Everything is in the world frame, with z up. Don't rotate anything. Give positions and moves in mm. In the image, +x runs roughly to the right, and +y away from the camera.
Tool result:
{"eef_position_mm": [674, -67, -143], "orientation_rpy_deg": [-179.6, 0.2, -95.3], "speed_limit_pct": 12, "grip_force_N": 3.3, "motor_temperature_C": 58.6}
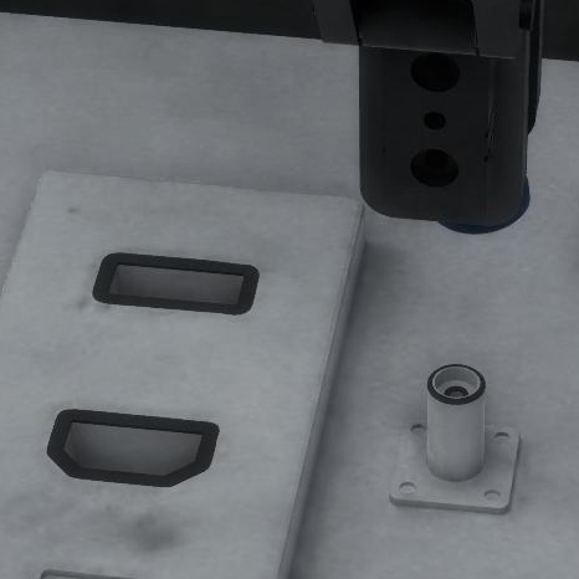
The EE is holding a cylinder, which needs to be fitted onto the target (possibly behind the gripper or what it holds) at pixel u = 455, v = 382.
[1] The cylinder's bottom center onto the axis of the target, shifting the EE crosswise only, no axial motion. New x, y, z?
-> [671, -75, -143]
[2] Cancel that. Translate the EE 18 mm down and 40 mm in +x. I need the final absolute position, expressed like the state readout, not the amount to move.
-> [714, -67, -161]
